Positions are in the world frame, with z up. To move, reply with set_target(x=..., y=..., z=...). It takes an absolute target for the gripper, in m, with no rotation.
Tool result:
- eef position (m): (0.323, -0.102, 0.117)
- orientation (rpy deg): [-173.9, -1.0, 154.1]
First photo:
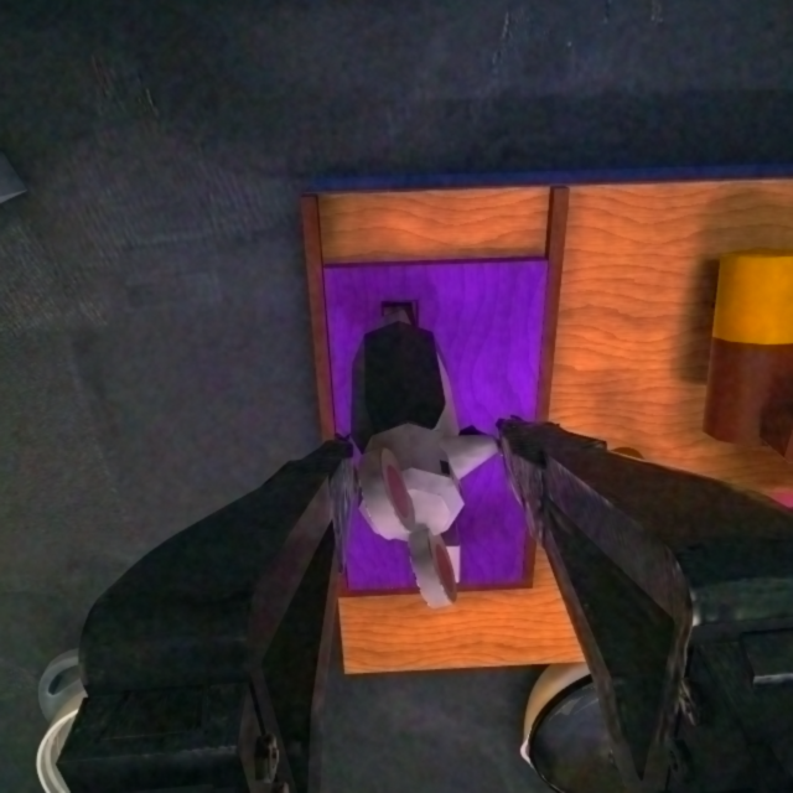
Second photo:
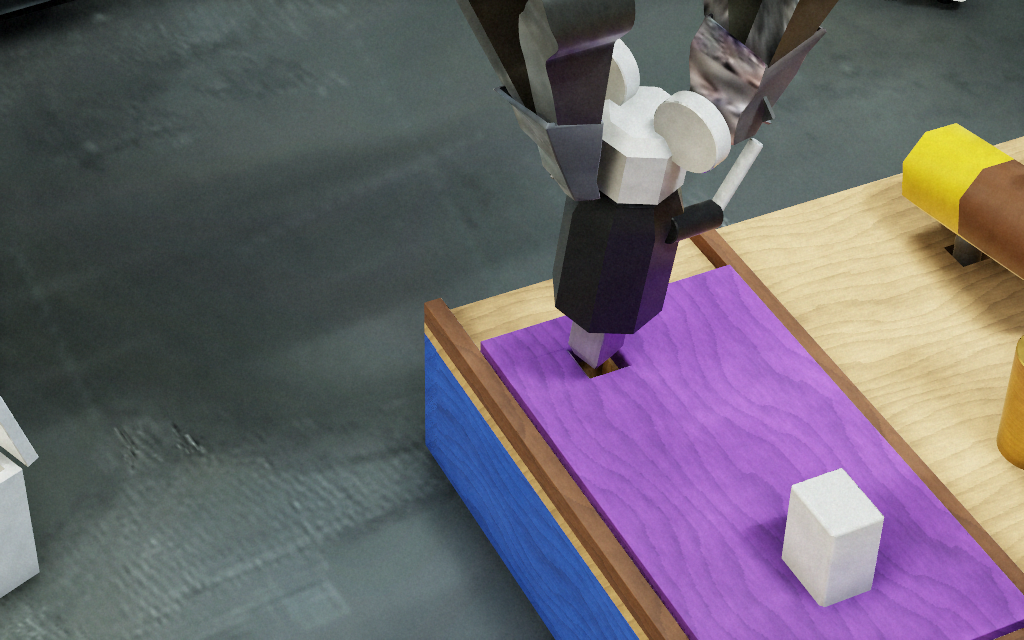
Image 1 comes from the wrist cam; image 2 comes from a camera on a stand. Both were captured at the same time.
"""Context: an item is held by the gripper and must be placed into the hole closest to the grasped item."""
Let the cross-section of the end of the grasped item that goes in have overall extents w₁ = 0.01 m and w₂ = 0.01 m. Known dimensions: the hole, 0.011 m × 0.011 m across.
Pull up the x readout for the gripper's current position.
0.323
